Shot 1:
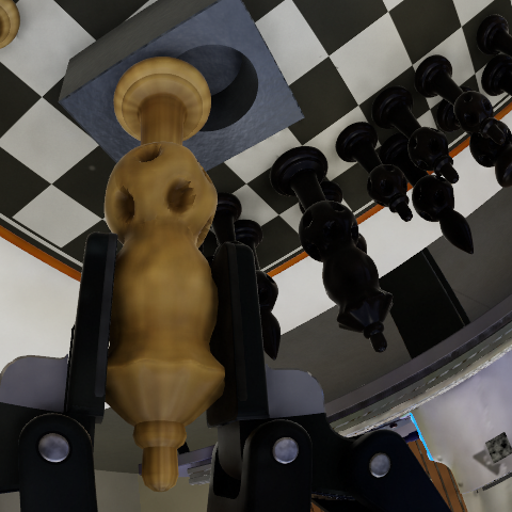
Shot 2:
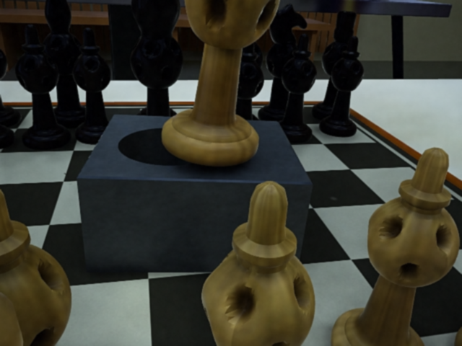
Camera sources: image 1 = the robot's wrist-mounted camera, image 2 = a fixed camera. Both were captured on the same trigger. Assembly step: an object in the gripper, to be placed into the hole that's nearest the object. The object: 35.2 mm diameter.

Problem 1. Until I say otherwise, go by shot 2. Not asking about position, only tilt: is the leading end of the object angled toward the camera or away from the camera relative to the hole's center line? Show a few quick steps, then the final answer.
If it were straight, the object would be seen about 68° from end-on
It's seen about 66° from end-on
Its tail end leans 68 - 66 = 2° toward the camera, so its leading end points away from the camera
Answer: away
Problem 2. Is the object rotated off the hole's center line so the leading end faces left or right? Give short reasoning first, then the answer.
Leading end at (209, 144)
30 mm back along its center line: (219, 63)
If it were straight, that would be at (213, 61)
The difference has a component of 5.2 px right
At about 3.0 px/mm, that's 5.2 / 3.0 = 1.7 mm
Its tail end leans asin(1.7 / 30) = 3° that way, so its leading end points left
Answer: left
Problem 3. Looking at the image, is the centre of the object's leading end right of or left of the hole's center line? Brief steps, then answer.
Leading end at (209, 144), hole at (169, 144)
Gap along the axis ≈ 4.7 mm
Pushed straight in, it lands at (209, 156)
Its miss has a component of 40.2 px right
Scale that way ≈ 2.64 px/mm
Offset = 40.2 / 2.64 = 15.2 mm
Answer: right
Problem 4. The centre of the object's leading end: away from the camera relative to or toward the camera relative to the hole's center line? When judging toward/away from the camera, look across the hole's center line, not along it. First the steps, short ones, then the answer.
Shot 2: leading end at (209, 144), hole at (169, 144)
Shot 1: leading end at (162, 98), hole at (209, 90)
Let g be the gap along the axis, d the offset away from shot 2's camera, and s the offset to the right in shot 2
s ≈ 15.2 mm
In shot 2 it looks 0.2 mm out along the axis: 0.93 g + 0.38 d - 0.02 s = 0.2
In shot 1 it looks -2.8 mm out along the axis: 0.53 g + 0.83 d + 0.2 s = -2.8
Solving: g = 4.6 mm, d = -10.0 mm
Answer: toward
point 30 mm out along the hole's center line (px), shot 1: (225, 137)
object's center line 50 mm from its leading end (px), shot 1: (162, 193)
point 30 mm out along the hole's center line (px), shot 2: (169, 67)
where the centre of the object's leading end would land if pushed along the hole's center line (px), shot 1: (161, 92)
